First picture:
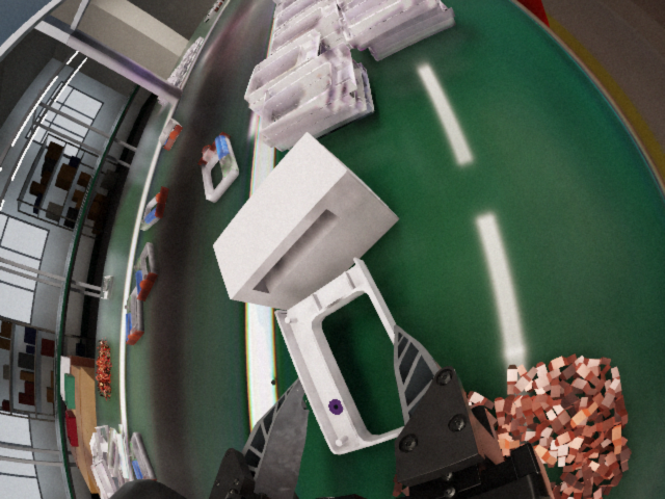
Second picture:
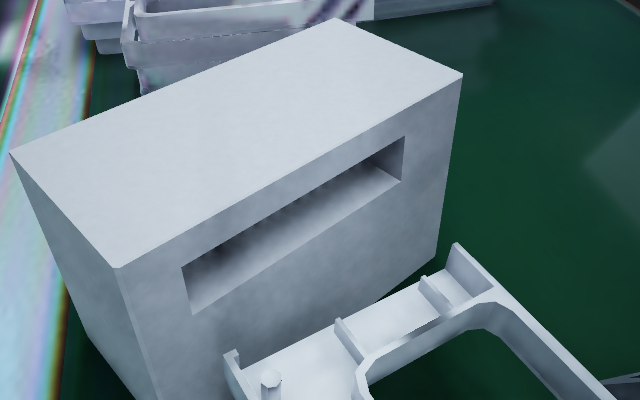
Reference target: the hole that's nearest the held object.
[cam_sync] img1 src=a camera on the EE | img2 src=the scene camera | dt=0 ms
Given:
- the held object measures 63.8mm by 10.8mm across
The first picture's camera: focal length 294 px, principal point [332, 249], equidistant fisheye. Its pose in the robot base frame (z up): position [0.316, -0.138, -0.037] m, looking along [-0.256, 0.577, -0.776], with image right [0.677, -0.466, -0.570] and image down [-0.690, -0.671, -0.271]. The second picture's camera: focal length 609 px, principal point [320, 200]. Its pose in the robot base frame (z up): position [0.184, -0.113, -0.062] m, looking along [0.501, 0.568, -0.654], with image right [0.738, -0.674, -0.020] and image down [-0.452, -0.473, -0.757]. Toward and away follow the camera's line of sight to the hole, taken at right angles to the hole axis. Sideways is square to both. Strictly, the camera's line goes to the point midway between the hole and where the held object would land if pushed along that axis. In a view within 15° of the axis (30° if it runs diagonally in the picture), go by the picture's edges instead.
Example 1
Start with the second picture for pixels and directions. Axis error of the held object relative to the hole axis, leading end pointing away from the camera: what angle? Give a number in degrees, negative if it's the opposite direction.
1
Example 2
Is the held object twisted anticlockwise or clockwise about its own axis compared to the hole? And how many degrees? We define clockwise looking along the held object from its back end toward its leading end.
clockwise, 1 degree
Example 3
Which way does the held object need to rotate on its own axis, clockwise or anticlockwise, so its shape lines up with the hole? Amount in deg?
anticlockwise, 1 degree
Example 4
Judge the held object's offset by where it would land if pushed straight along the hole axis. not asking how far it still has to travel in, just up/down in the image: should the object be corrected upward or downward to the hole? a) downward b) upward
b
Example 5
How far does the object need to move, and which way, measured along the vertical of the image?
10.6 mm toward the top
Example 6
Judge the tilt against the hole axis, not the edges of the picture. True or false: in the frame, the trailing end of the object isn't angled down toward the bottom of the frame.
False
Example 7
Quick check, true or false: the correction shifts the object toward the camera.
True
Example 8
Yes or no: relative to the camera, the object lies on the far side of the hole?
Yes
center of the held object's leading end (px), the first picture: [316, 288]
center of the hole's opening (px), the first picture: [295, 255]
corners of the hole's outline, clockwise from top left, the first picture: [326, 208], [341, 218], [270, 293], [252, 289]
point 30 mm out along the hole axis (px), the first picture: [317, 293]
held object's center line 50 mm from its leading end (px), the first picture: [350, 365]
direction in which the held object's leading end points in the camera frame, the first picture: [-0.39, -0.81, 0.45]
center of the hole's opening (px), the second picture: [307, 217]
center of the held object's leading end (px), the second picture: [349, 307]
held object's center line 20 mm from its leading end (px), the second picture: [401, 374]
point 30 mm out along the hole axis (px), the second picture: [401, 286]
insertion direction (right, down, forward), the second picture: [-0.67, -0.47, 0.57]
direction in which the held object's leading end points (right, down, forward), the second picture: [-0.53, -0.61, 0.58]
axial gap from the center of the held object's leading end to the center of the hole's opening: 19.2 mm
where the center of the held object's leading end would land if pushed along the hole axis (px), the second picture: [295, 263]
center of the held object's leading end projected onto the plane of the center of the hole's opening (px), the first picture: [303, 265]
